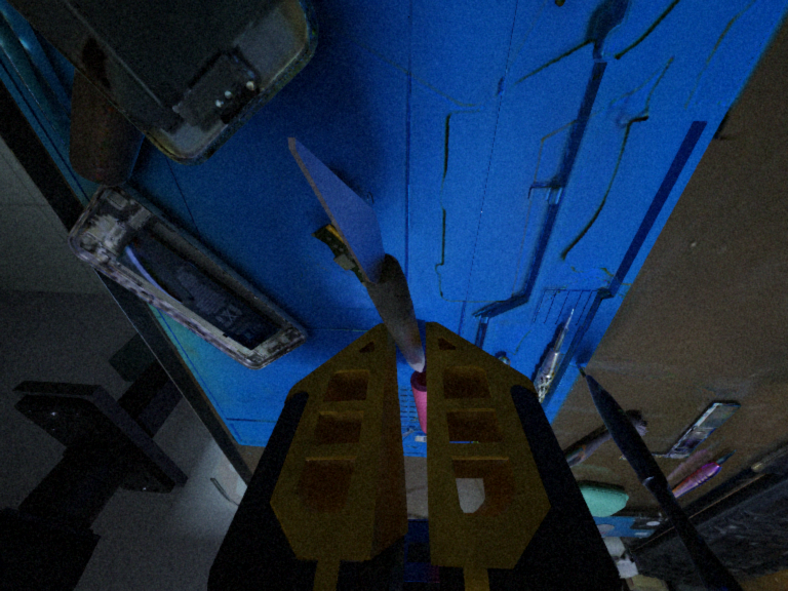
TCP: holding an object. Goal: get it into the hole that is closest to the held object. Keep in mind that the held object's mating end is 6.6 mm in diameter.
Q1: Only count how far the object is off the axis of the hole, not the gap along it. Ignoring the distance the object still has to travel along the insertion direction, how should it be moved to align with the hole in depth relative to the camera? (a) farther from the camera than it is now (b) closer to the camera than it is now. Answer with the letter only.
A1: b
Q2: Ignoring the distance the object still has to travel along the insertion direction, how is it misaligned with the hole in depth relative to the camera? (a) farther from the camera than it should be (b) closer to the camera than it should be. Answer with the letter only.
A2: a
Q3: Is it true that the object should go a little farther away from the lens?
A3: No
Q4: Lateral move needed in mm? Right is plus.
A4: 2.0 mm
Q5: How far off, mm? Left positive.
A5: 2.0 mm
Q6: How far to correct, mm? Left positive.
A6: -2.0 mm
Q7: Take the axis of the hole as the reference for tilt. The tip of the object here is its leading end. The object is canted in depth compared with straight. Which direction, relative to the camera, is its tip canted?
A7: Away from the camera
